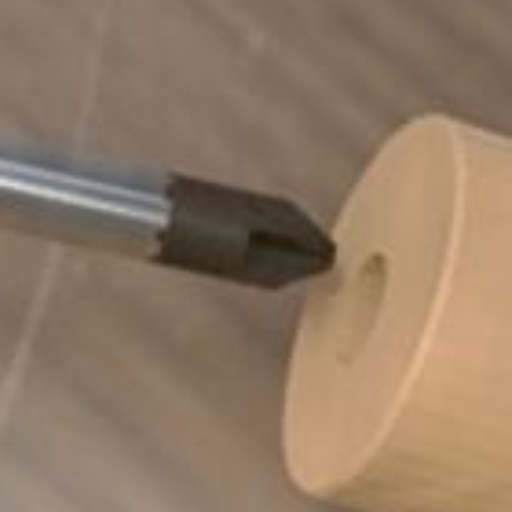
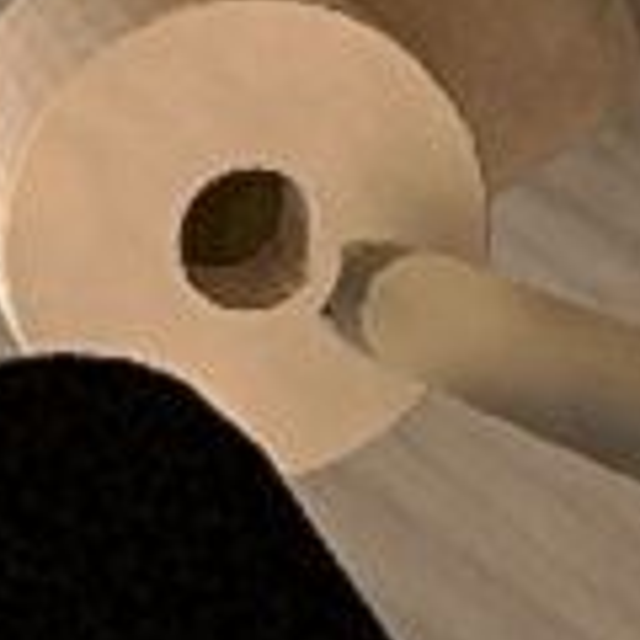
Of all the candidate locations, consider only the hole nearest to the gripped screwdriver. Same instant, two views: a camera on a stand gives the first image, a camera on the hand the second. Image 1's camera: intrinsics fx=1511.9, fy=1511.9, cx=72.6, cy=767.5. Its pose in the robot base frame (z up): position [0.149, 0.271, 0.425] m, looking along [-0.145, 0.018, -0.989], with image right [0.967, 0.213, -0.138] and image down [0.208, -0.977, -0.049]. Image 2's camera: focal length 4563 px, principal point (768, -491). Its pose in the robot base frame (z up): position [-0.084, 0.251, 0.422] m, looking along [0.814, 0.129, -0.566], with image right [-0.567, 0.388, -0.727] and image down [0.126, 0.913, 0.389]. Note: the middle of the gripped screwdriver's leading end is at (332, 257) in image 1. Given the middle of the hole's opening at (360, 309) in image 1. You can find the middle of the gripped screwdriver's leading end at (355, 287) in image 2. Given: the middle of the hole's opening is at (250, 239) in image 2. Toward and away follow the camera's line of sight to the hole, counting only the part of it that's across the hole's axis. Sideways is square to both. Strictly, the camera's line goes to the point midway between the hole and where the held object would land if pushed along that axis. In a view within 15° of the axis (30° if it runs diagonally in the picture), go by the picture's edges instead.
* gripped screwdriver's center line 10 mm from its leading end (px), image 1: (205, 228)
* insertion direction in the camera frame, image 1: [0.95, 0.21, 0.23]
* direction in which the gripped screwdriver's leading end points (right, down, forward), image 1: [0.98, 0.18, 0.11]
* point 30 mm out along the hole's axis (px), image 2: (341, 347)
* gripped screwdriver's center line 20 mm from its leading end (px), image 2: (455, 328)
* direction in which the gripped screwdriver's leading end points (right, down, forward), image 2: [-0.35, 0.05, 0.94]
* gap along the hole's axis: 2 mm
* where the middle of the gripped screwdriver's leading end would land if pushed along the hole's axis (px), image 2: (350, 282)
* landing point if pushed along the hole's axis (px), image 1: (351, 263)

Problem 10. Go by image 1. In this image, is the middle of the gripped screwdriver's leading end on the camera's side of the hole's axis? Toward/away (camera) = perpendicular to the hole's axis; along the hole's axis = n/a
no

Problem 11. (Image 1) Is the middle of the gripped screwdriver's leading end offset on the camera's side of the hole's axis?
no

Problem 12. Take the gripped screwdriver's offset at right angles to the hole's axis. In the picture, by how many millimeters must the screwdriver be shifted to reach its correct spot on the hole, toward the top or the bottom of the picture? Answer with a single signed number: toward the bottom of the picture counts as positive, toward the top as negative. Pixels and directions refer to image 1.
+3 mm

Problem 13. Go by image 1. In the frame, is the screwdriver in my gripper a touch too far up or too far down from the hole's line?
up

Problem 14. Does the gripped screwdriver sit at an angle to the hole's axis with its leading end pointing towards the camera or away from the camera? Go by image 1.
towards

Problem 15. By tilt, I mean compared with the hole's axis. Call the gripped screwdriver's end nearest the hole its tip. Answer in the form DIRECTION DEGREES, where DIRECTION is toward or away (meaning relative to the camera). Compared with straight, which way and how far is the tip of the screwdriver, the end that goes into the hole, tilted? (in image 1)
toward 5

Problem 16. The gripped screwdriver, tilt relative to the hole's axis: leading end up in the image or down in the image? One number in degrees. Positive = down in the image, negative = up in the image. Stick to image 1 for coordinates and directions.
-4

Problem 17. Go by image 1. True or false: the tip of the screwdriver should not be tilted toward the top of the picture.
True

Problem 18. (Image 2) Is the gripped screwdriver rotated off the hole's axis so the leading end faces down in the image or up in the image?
down

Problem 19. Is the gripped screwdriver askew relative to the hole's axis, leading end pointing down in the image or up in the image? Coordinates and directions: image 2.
down

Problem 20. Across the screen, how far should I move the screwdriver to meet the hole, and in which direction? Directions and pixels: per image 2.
6 mm to the left

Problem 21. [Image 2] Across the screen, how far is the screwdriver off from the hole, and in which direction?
6 mm to the right
